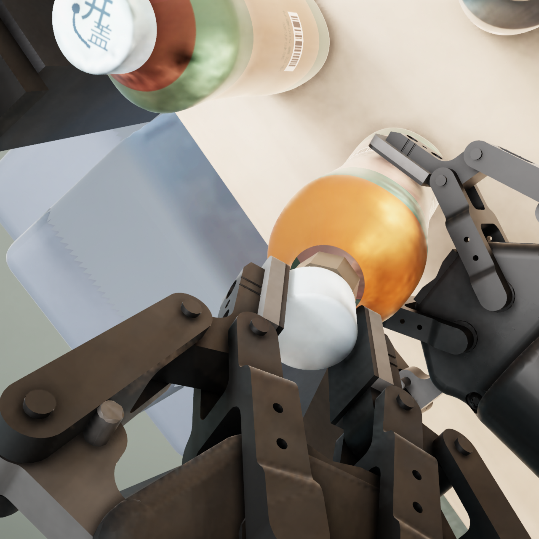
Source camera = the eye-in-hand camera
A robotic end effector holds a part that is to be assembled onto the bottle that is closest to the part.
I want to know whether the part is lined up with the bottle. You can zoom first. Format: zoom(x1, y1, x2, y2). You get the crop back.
zoom(230, 250, 370, 390)
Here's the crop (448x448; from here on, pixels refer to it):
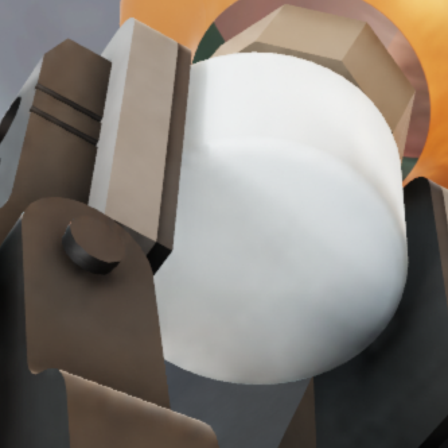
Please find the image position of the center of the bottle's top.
[281, 148]
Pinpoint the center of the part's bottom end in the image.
[257, 170]
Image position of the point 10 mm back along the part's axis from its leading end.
[254, 227]
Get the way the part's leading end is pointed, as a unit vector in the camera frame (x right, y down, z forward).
[0.08, -0.52, 0.85]
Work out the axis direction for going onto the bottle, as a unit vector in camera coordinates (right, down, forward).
[0.32, -0.33, 0.89]
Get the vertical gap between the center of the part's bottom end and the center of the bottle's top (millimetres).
7
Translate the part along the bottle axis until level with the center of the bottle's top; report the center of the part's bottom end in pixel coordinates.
[273, 146]
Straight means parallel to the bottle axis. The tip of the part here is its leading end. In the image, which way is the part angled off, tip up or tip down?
Tip up
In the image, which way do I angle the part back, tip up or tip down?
Tip down
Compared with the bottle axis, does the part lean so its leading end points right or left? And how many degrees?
13.7° left
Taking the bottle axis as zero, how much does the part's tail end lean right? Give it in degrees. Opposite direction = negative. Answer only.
+13.7
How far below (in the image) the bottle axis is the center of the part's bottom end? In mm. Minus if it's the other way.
0
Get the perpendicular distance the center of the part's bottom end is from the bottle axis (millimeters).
1
